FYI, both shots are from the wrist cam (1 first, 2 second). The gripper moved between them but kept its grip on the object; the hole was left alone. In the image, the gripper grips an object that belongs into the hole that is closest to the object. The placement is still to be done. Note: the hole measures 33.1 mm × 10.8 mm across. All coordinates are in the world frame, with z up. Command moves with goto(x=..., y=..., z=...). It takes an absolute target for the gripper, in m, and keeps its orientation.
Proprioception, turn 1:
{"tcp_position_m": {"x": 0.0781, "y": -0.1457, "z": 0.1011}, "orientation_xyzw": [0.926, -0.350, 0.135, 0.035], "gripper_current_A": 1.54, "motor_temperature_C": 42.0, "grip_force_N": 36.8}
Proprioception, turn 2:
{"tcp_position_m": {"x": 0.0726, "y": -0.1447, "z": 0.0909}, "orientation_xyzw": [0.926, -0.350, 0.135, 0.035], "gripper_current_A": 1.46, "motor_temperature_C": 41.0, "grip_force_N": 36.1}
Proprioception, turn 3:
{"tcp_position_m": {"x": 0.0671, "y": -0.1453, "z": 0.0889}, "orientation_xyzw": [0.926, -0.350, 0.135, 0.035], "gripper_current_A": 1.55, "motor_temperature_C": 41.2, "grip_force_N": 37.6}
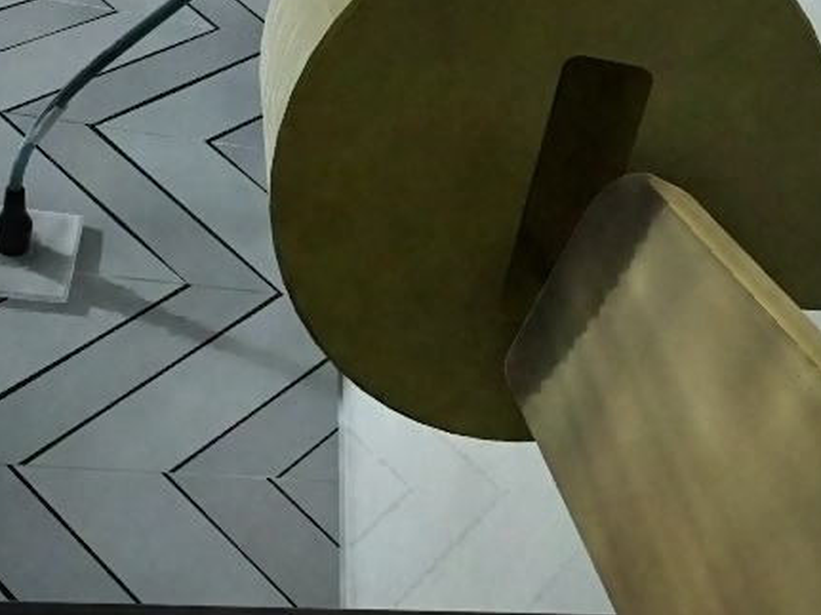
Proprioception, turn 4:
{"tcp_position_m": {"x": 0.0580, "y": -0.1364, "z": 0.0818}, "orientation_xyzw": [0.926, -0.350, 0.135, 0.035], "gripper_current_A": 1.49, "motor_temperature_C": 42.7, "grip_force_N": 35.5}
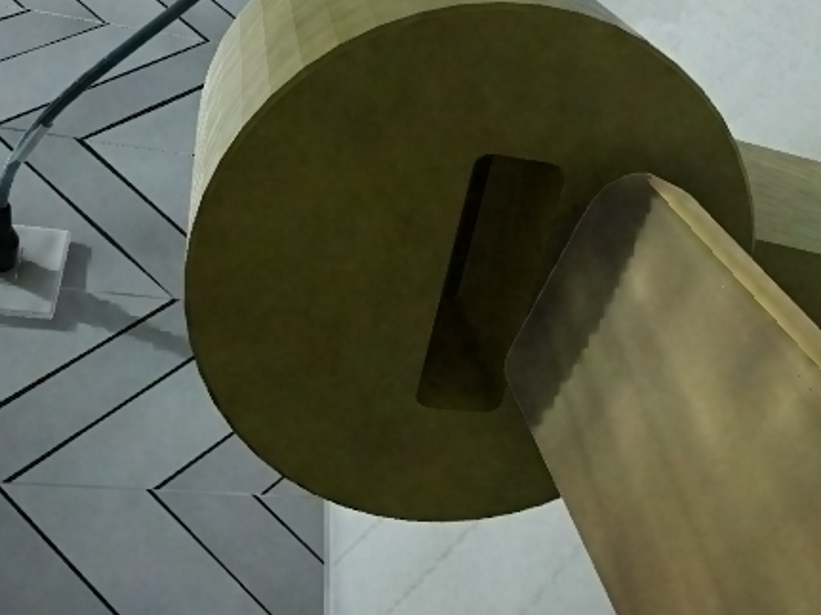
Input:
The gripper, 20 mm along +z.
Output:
goto(x=0.0580, y=-0.1364, z=0.1018)
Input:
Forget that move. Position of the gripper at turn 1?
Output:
{"x": 0.0781, "y": -0.1457, "z": 0.1011}
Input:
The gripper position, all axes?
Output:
{"x": 0.0580, "y": -0.1364, "z": 0.0818}
